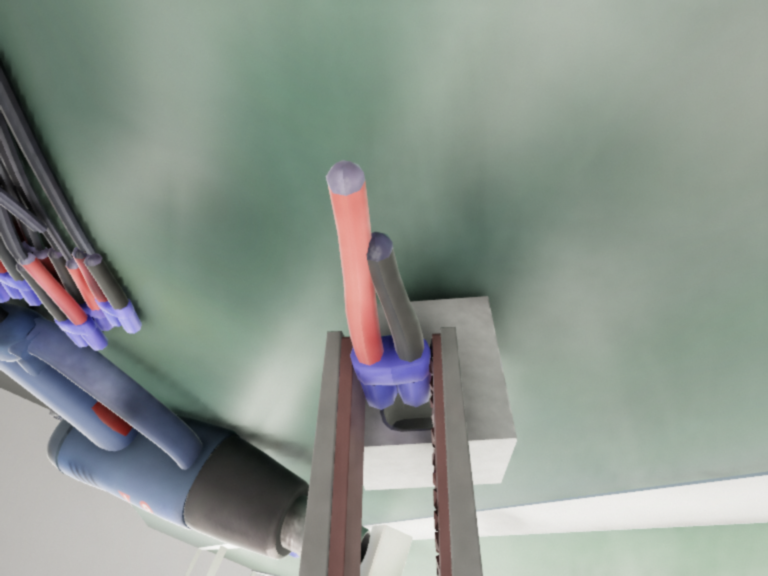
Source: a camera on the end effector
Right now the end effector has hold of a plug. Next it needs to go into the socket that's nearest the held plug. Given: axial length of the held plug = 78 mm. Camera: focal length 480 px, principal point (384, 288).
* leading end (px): (398, 393)
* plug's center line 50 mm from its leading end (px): (376, 285)
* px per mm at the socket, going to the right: 3.8
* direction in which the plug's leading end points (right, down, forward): [0.10, 0.57, 0.81]
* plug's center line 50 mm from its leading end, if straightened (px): (382, 274)
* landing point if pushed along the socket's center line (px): (398, 395)

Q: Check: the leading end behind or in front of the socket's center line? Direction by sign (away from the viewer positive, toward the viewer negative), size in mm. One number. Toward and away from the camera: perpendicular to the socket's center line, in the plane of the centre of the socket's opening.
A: 4

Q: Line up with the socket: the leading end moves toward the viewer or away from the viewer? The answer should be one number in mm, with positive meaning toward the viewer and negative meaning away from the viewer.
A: 4

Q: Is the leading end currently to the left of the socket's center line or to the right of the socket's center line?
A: left

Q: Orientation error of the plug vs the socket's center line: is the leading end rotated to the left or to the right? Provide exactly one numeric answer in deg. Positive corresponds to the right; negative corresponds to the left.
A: 1.5

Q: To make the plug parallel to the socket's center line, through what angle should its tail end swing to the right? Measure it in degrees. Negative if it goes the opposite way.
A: 1.5

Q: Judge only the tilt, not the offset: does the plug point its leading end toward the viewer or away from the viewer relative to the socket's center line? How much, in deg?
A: away, 2.7°
